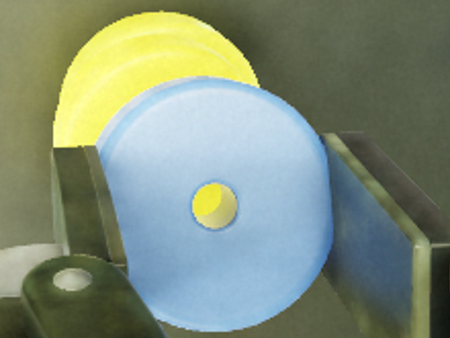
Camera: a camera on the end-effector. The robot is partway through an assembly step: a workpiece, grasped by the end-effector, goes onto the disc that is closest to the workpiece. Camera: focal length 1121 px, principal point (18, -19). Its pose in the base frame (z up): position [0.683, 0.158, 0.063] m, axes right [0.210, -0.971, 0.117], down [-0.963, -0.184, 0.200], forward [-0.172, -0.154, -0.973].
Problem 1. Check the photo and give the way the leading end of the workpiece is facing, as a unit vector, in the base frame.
[-0.21, -0.13, -0.97]
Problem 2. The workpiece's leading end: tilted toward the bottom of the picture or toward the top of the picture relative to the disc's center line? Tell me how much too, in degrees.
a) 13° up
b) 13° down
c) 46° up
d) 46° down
b
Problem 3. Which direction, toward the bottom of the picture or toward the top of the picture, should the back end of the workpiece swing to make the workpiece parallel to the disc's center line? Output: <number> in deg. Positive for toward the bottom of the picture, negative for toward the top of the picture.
13
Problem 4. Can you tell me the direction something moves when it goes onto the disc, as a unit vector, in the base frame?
[0.00, 0.00, -1.00]
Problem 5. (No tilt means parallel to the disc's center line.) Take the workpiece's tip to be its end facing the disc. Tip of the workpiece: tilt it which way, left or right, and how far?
5° to the left
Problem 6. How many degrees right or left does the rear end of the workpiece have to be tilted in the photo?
5° right.
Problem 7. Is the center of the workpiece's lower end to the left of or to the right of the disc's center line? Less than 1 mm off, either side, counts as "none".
none
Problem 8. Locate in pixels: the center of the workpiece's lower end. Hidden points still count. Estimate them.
(200, 194)
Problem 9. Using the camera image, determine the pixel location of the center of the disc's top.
(167, 151)
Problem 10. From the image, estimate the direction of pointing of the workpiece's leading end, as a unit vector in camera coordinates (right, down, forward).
[-0.04, 0.03, 1.00]
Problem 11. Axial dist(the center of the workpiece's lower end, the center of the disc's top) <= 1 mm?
No
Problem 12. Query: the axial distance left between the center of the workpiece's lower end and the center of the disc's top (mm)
19.2 mm
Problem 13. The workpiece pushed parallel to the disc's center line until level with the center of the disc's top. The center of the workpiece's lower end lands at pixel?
(169, 150)
